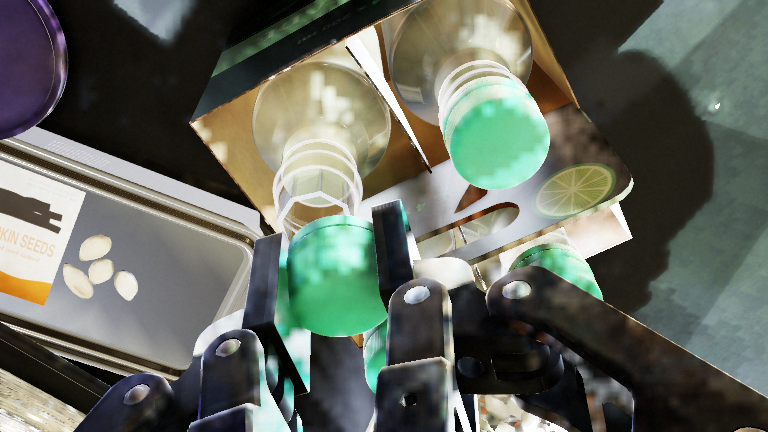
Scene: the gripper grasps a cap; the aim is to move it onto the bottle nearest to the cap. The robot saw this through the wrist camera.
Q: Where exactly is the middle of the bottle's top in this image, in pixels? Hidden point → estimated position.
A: [315, 225]

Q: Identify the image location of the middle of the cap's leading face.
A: [337, 251]

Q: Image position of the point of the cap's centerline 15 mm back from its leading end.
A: [342, 297]

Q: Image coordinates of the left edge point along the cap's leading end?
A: [287, 253]

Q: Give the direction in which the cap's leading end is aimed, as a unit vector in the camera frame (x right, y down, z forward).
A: [-0.12, -0.67, 0.73]

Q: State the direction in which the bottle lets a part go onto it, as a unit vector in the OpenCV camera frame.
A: [-0.05, -0.50, 0.86]

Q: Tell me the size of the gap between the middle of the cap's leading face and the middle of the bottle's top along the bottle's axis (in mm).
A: 13.5 mm

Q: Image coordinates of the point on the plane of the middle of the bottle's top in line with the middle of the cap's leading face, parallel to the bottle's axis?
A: [338, 223]

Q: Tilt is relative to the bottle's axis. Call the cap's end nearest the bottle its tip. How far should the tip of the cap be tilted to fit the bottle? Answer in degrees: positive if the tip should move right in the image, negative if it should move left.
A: +5°

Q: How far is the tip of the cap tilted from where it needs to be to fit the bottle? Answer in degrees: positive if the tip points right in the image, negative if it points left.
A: -5°

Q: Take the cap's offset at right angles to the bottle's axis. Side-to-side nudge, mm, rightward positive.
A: -5.9 mm

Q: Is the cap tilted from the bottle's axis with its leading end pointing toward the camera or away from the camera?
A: Toward

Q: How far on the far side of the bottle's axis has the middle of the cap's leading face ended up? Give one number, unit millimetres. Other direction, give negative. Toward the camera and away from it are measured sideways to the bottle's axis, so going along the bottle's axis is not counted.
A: -0.7

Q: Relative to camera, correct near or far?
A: Far
